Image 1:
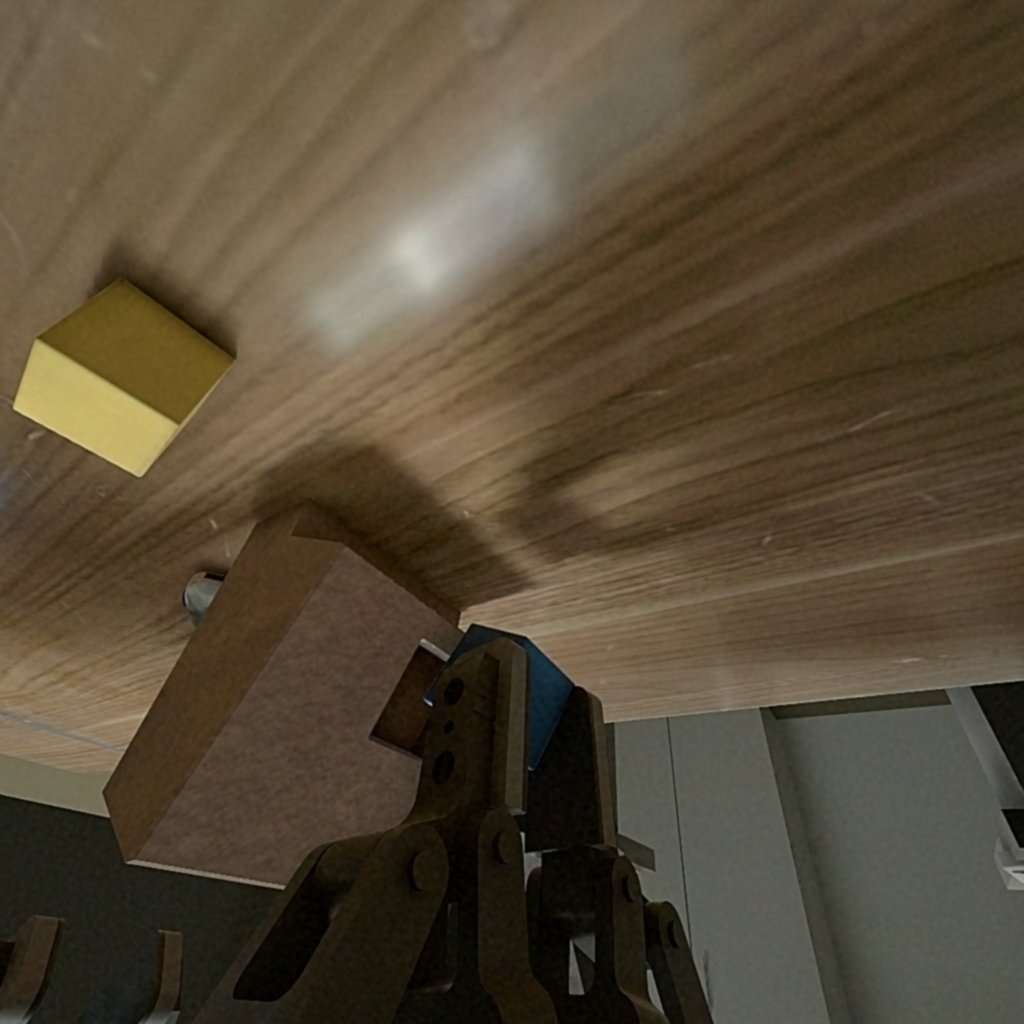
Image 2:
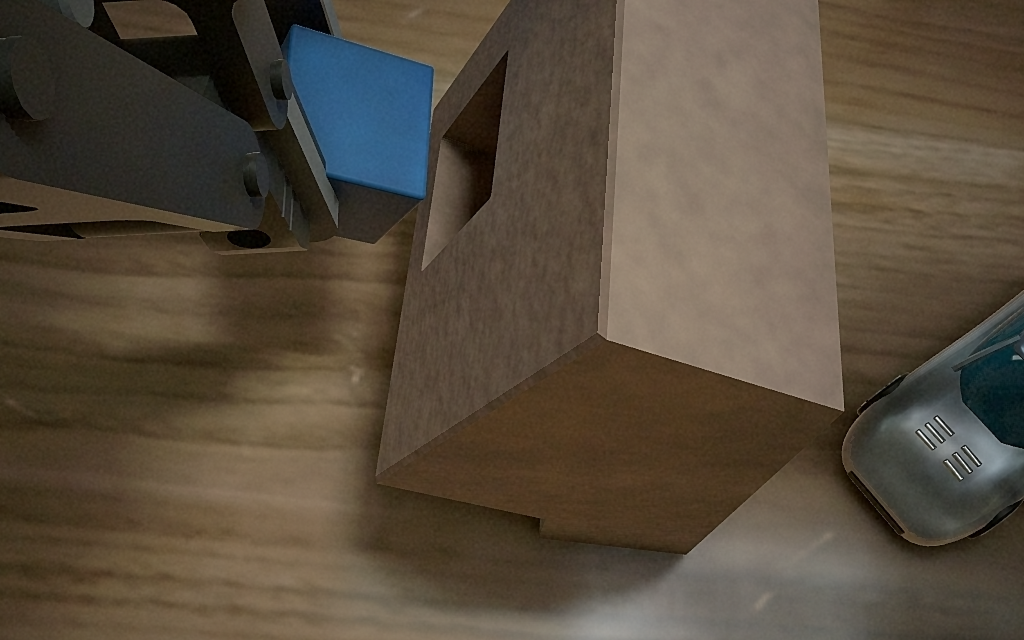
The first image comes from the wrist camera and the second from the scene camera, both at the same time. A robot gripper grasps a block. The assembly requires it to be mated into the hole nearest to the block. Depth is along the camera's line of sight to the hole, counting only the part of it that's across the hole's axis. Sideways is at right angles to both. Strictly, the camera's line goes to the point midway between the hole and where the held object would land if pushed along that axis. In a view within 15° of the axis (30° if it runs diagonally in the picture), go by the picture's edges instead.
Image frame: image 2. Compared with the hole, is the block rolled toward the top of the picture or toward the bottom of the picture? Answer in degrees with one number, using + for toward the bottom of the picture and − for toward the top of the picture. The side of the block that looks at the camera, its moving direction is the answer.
6
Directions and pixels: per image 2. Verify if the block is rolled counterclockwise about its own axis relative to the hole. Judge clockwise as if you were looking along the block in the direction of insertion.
no
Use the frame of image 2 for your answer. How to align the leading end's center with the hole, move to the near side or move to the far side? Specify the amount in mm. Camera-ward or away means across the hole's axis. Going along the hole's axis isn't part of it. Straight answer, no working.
12.1 mm to the near side
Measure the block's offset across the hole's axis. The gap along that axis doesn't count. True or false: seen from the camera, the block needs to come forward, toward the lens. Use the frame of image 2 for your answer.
True
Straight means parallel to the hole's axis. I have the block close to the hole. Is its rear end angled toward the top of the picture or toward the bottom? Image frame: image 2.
Bottom
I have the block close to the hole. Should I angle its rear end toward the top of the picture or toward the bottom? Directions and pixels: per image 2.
Top
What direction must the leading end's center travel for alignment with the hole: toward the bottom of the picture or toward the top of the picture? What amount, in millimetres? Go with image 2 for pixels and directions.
2.7 mm up
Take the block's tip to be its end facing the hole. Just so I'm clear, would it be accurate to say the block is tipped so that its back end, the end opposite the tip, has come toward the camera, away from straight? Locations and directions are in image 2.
Yes
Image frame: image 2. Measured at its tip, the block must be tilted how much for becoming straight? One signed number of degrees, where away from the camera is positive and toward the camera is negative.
-5°
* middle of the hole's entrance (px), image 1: (430, 705)
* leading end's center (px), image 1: (474, 681)
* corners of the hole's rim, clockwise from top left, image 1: (422, 637), (482, 677), (438, 770), (367, 738)
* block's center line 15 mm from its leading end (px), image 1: (505, 693)
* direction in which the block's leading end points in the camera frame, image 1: [-0.64, 0.03, 0.77]
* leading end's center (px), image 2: (404, 159)
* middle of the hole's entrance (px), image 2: (463, 164)
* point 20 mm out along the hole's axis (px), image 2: (352, 124)
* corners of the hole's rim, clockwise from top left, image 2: (509, 48), (491, 197), (420, 272), (441, 138)
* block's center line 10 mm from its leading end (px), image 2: (351, 146)
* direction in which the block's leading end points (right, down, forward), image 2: [0.89, 0.16, 0.43]
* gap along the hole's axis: 7.4 mm
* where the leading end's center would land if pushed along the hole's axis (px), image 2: (441, 172)
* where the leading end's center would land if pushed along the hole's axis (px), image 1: (458, 675)
